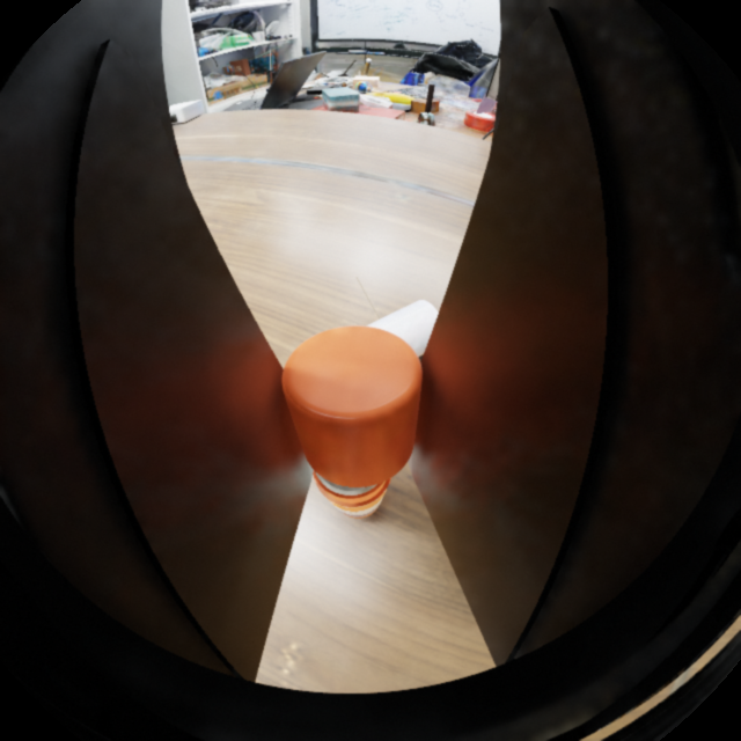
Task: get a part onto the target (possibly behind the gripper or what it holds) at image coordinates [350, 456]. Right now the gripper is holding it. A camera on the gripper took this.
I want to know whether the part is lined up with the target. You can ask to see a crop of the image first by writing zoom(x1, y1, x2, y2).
zoom(240, 320, 470, 550)
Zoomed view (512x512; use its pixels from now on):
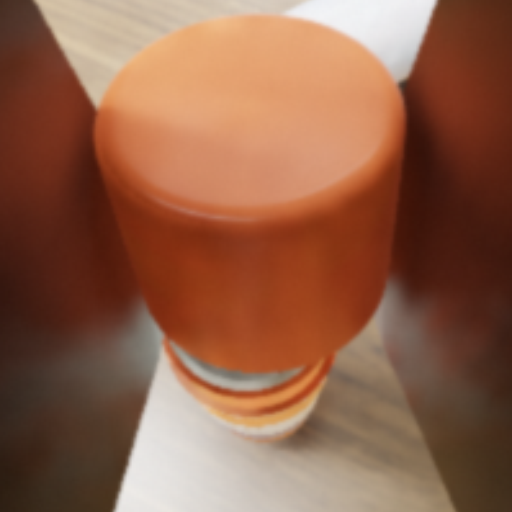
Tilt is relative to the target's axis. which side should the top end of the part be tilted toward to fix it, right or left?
right
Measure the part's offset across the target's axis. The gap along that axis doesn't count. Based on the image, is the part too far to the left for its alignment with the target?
No
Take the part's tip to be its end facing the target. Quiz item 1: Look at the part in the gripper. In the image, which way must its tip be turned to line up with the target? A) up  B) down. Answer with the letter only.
A
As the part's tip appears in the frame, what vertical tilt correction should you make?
Tip tilted up
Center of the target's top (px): [245, 304]
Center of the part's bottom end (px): [263, 261]
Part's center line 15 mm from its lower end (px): [254, 171]
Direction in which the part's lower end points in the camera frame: [0.03, 0.72, 0.69]
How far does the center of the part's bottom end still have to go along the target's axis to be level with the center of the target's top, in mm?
Can't tell exactly when looking along the axis: probably 14 to 25 mm. A look from the side would help.
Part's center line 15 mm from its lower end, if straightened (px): [259, 212]
